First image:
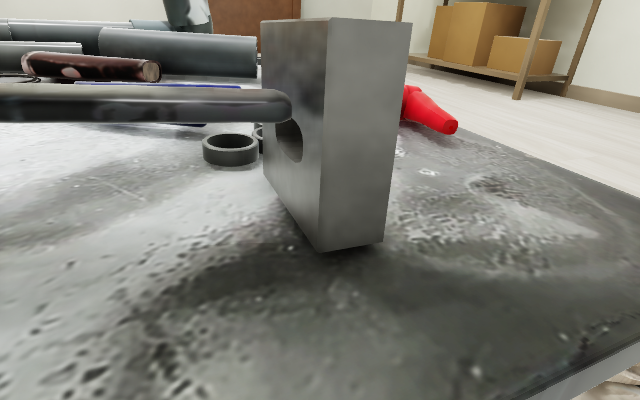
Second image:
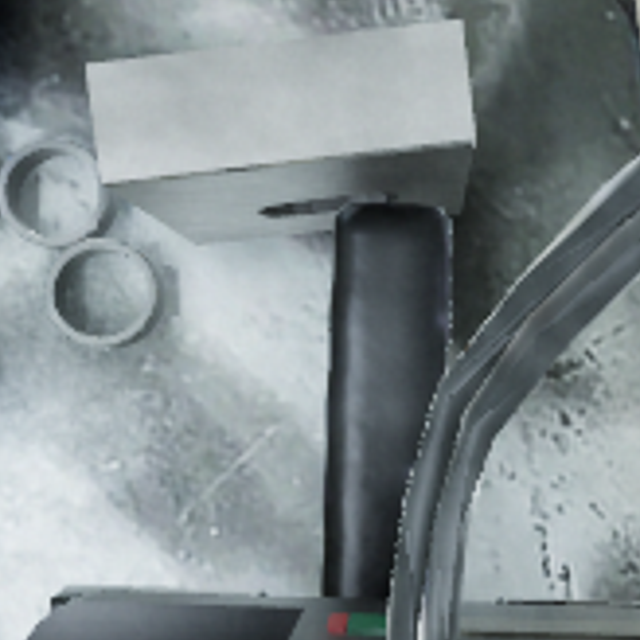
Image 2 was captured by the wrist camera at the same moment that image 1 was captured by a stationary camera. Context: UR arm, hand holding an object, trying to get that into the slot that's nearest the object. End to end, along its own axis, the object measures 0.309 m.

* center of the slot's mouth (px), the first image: (287, 136)
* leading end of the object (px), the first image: (288, 105)
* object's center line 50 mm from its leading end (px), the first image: (42, 102)
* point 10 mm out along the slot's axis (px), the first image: (251, 138)
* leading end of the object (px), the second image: (393, 203)
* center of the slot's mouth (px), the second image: (328, 205)
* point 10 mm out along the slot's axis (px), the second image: (335, 259)
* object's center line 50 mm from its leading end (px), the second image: (383, 494)
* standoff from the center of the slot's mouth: 3.5 mm
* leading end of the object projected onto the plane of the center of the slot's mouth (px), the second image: (391, 183)
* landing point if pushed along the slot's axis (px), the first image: (302, 104)

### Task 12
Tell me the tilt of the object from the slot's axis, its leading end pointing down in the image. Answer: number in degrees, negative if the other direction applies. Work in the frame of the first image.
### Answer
2.3

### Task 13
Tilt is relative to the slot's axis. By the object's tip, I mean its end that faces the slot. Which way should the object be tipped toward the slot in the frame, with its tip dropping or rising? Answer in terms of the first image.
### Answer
rising

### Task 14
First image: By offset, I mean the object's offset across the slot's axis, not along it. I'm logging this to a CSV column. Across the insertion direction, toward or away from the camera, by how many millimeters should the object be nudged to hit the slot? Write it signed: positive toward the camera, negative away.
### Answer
-14.1

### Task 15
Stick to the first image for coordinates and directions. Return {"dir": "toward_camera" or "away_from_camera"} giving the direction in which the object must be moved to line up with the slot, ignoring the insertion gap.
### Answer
{"dir": "away_from_camera"}

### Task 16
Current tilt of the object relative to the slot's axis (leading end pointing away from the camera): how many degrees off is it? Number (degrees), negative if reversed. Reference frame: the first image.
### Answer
-8.6

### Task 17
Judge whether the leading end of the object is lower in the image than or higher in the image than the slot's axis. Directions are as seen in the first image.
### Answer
higher

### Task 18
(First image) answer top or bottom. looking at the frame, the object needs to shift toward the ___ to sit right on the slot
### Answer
bottom

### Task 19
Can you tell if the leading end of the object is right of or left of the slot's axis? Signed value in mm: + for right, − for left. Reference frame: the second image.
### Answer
11.5
